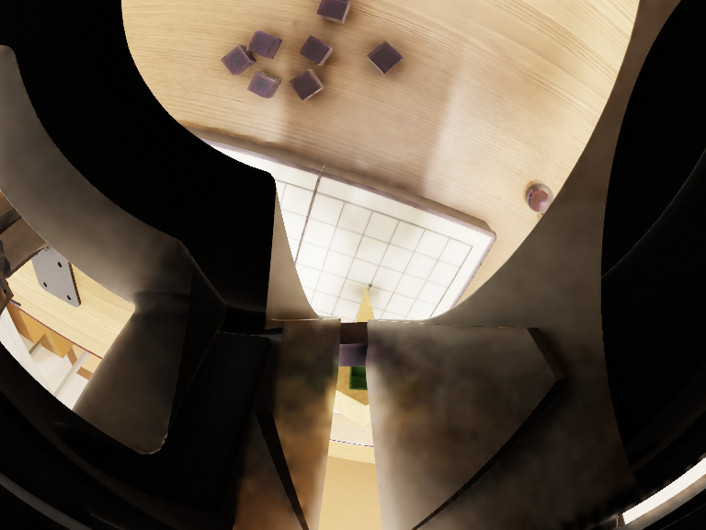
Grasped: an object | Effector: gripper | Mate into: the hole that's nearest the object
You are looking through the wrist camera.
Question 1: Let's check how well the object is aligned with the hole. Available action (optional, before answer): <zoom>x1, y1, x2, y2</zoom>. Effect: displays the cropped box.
<zoom>310, 310, 420, 420</zoom>
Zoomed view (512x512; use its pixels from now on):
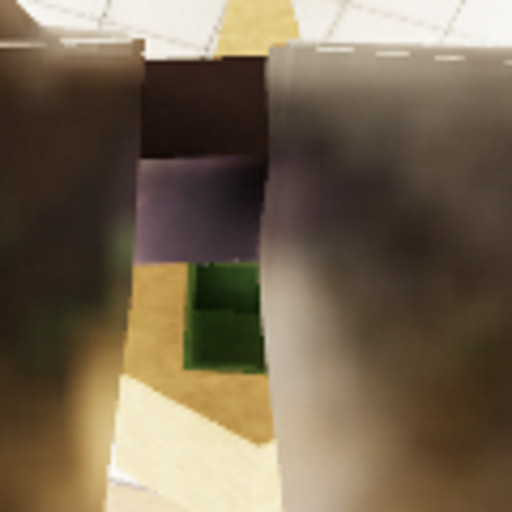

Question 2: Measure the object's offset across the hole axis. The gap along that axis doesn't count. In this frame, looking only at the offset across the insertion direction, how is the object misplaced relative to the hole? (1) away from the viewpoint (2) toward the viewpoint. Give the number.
2

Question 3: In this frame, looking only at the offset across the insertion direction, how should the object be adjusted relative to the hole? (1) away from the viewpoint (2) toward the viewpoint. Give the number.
1

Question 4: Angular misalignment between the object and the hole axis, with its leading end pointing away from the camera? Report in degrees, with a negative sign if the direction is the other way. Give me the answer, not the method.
-1

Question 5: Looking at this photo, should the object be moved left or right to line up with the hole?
It should be moved right.

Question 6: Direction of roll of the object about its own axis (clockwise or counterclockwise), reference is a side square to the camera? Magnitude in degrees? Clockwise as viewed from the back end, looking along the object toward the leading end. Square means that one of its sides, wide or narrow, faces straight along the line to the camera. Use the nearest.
counterclockwise, 9 degrees
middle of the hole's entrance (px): (260, 316)
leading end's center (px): (193, 212)
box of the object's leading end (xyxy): [117, 161, 273, 266]
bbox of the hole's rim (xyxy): [190, 263, 329, 370]
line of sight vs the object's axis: 43 degrees
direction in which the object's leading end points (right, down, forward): [-0.06, 0.85, 0.52]
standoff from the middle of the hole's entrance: 17 mm
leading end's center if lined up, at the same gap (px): (278, 183)
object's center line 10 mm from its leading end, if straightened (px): (200, 119)
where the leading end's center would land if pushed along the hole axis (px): (183, 344)
